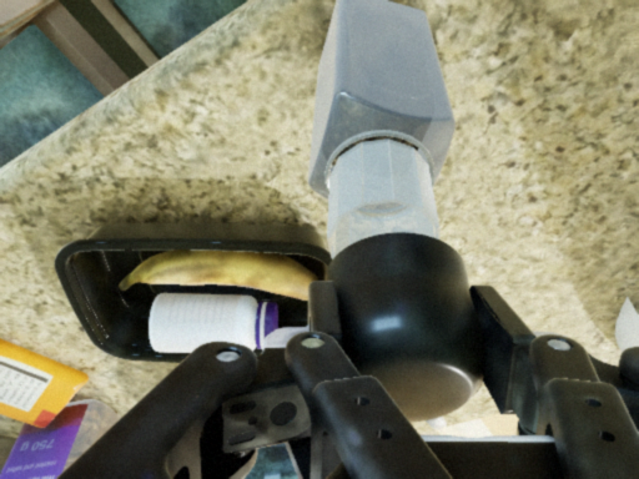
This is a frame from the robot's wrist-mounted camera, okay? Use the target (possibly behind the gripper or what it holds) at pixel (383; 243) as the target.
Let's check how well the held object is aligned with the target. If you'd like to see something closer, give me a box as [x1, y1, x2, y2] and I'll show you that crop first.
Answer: [210, 109, 580, 479]
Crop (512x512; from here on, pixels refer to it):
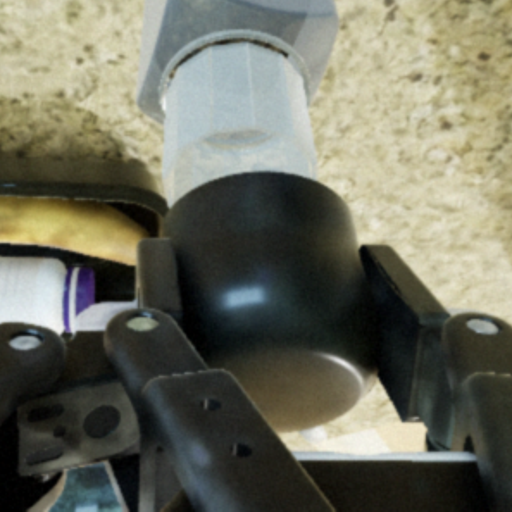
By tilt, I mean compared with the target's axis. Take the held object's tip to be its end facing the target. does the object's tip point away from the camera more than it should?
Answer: no
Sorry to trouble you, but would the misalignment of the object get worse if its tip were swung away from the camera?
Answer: No
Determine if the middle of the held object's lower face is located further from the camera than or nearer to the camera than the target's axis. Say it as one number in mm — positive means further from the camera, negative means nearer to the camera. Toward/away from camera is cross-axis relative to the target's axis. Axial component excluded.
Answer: -0.2
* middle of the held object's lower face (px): (256, 236)
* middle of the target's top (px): (240, 186)
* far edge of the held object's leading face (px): (259, 291)
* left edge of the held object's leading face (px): (160, 243)
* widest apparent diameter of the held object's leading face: 195 px
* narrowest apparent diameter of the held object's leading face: 119 px
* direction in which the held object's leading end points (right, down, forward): [0.02, -0.74, 0.67]
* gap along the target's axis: 18.2 mm
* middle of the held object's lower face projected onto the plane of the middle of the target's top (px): (251, 184)
